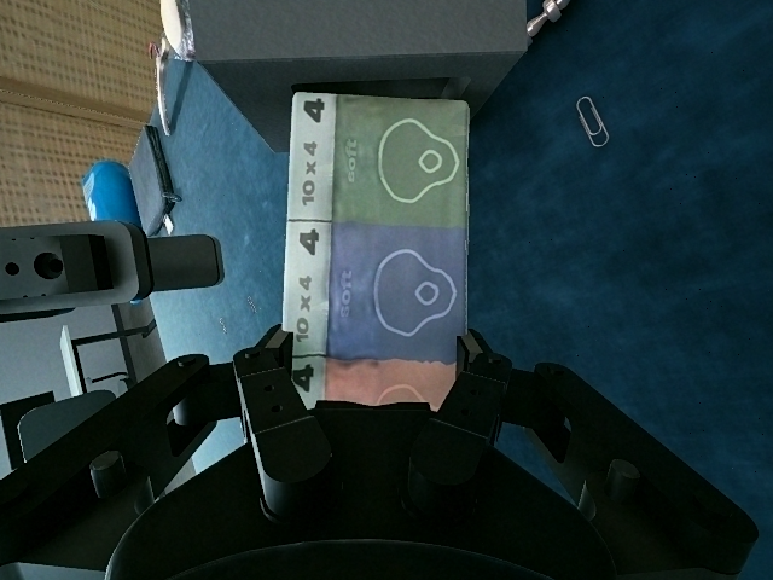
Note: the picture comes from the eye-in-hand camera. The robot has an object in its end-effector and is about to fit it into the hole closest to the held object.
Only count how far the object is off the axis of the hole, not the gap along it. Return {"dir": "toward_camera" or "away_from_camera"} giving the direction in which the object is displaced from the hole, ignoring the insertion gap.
{"dir": "toward_camera"}
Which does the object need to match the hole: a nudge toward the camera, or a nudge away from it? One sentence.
It needs a nudge away from the camera.
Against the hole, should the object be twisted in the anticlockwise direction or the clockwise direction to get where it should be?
clockwise
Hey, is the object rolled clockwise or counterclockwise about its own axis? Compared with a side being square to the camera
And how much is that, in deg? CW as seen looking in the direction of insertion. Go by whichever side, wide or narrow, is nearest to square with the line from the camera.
0 degrees
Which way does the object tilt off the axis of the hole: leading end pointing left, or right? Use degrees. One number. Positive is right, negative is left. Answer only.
6
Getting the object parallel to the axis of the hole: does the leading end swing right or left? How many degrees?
6 degrees left
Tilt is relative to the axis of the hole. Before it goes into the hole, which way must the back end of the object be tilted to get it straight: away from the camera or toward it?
The back end must be tilted 9° away from the camera.
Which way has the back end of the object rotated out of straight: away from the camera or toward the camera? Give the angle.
Toward the camera, 9°
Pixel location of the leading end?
[380, 124]
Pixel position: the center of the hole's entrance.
[379, 108]
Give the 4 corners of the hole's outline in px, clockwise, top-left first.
[289, 83], [473, 76], [441, 125], [309, 132]
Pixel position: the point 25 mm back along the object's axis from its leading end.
[379, 175]
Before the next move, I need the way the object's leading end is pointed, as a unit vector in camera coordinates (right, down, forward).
[0.03, -1.00, 0.04]
